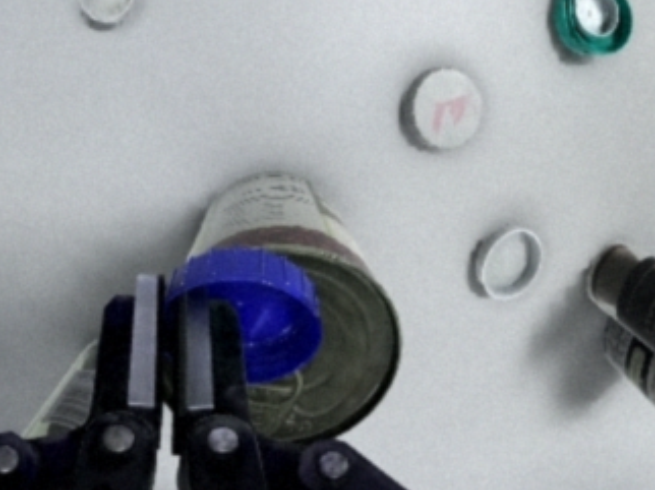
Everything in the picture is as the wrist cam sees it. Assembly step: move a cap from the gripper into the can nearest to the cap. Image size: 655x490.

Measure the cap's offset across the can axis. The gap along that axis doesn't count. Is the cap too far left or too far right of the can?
left
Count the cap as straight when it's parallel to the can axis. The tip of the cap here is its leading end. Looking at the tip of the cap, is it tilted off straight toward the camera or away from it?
Toward
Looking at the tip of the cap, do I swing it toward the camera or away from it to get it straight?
Away
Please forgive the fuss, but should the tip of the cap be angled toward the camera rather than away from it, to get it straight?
No
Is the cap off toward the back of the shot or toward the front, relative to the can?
Toward the front
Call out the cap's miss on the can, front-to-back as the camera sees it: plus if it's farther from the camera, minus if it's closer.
-25.2 mm
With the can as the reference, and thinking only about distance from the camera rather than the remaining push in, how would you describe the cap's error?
Closer to the camera than the target
